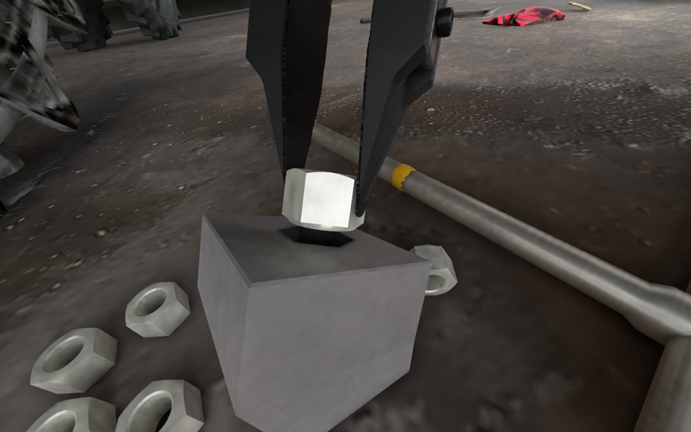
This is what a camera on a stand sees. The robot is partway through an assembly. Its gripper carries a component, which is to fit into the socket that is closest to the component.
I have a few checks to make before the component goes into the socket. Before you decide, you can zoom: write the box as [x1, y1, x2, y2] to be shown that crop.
[210, 150, 410, 350]
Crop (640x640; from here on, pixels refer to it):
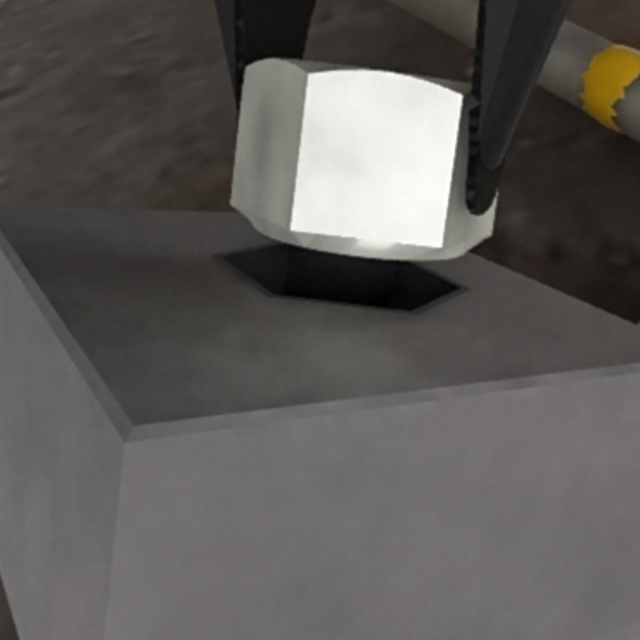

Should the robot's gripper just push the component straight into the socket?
Not yet. Swing the component's tail end 3 degrees closer to the camera, pivoting on its leading end. Move the component 1.1 mm left and 8.3 mm farther from the camera. Then slide it straight in.

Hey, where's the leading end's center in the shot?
(361, 236)

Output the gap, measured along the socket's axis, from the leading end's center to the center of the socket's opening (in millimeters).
5.5 mm

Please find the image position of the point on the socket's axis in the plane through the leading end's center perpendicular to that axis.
(351, 217)

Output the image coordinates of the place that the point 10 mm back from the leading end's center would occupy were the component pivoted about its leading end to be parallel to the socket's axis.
(378, 122)

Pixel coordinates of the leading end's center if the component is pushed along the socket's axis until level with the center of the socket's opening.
(352, 298)
